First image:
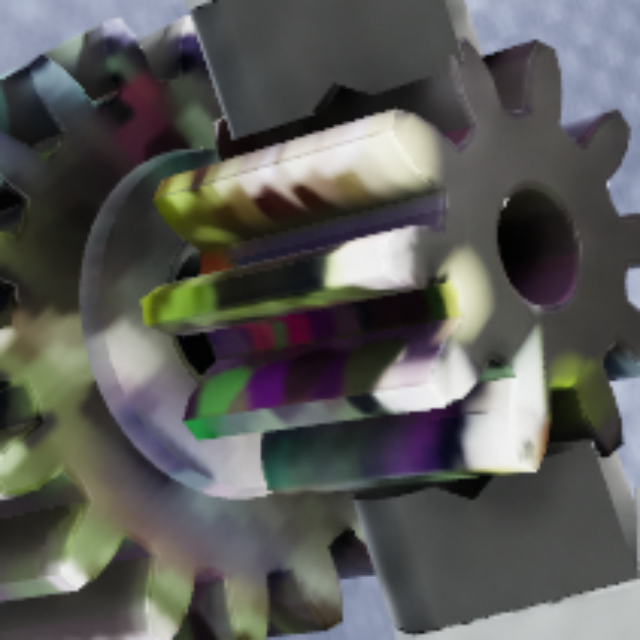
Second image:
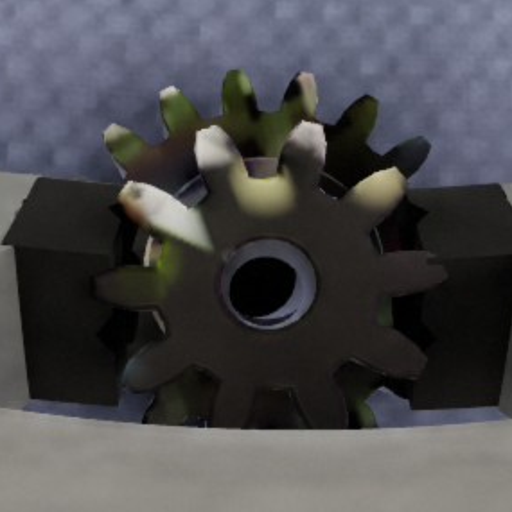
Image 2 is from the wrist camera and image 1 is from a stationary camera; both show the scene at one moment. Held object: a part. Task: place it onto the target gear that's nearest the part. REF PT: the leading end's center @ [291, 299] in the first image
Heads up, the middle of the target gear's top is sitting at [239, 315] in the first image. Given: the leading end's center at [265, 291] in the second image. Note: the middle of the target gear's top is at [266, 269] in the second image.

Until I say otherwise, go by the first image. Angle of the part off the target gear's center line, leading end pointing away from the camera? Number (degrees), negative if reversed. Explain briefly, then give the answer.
Leading end at [291, 299]
20 mm back along its center line: [484, 258]
If it were straight, that would be at [479, 241]
The difference has a component of 0.1 px away from the camera
At about 9.53 px/mm, that's 0.1 / 9.53 = 0.0 mm
Its rear end leans asin(0.0 / 20) = 0° that way
Final answer: 0
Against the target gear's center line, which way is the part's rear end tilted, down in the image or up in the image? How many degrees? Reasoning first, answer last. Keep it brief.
Leading end at [291, 299]
20 mm back along its center line: [484, 258]
If it were straight, that would be at [479, 241]
The difference has a component of 18.3 px down in the image
At about 14.59 px/mm, that's 18.3 / 14.59 = 1.3 mm
Its rear end leans asin(1.3 / 20) = 4° that way, so its leading end points up in the image
Final answer: Down, 4°
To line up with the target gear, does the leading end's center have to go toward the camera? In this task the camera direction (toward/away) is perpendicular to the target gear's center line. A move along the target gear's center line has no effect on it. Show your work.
Leading end at [291, 299], target gear at [239, 315]
Gap along the axis ≈ 3.2 mm
Pushed straight on, it lands at [264, 307]
Its miss has a component of 26.0 px away from the camera
Scale that way ≈ 9.54 px/mm
Offset = 26.0 / 9.54 = 2.7 mm
Final answer: Yes
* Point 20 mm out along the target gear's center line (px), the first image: [421, 259]
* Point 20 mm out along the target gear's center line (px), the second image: [281, 259]
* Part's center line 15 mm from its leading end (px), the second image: [267, 287]
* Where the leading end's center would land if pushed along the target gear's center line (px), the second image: [263, 291]
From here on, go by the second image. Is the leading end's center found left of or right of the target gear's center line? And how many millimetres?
Left, 0.3 mm
